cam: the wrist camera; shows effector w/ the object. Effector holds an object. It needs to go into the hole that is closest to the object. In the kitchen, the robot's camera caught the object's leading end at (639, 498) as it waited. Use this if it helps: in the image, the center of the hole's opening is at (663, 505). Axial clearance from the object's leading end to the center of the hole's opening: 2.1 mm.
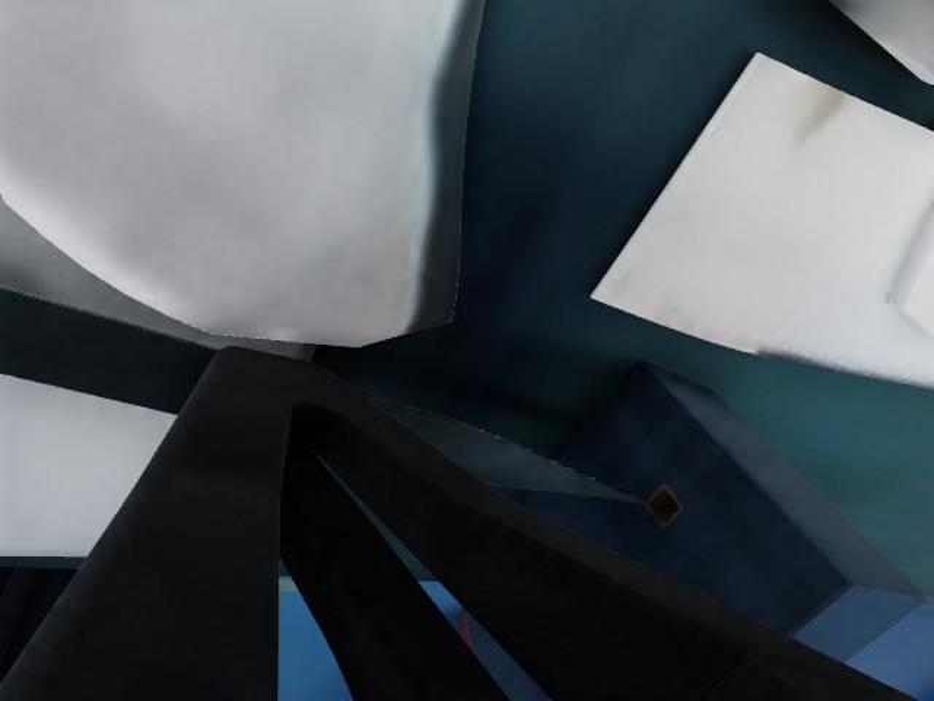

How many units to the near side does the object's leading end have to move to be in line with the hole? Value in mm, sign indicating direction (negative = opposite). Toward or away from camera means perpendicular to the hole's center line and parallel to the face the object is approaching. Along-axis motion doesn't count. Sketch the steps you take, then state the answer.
Leading end at (639, 498), hole at (663, 505)
Gap along the axis ≈ 2.1 mm
Pushed straight in, it lands at (645, 500)
Its miss has a component of 18.3 px to the far side
Scale that way ≈ 4.07 px/mm
Offset = 18.3 / 4.07 = 4.5 mm
Final answer: 4.5
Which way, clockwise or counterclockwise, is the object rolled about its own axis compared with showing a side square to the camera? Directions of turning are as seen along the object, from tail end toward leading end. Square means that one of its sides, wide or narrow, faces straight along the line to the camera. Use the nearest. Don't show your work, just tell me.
Clockwise
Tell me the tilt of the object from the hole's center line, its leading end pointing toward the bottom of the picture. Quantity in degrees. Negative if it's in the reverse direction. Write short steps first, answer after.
Leading end at (639, 498)
50 mm back along its center line: (435, 443)
If it were straight, that would be at (434, 448)
The difference has a component of 5.3 px toward the top of the picture
At about 6.22 px/mm, that's 5.3 / 6.22 = 0.9 mm
Its tail end leans asin(0.9 / 50) = 1° that way, so its leading end points toward the bottom of the picture
Final answer: 1
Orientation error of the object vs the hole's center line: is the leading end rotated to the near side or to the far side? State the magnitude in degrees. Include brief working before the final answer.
Leading end at (639, 498)
50 mm back along its center line: (435, 443)
If it were straight, that would be at (434, 448)
The difference has a component of 0.6 px to the far side
At about 2.95 px/mm, that's 0.6 / 2.95 = 0.2 mm
Its tail end leans asin(0.2 / 50) = 0° that way
Final answer: 0°
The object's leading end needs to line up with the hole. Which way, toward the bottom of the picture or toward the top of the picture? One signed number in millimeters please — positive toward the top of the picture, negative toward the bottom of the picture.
-0.2
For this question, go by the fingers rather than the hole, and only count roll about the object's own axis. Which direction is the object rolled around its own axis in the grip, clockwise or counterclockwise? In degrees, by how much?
22° counterclockwise
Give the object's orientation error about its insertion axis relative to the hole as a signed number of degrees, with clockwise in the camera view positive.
-26°
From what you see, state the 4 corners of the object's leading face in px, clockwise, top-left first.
(631, 491), (648, 500), (647, 506), (629, 497)
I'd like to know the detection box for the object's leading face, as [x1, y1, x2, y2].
[629, 491, 648, 506]
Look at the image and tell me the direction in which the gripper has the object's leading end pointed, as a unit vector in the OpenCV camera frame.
[0.82, 0.31, 0.48]
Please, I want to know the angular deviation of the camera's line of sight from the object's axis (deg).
40
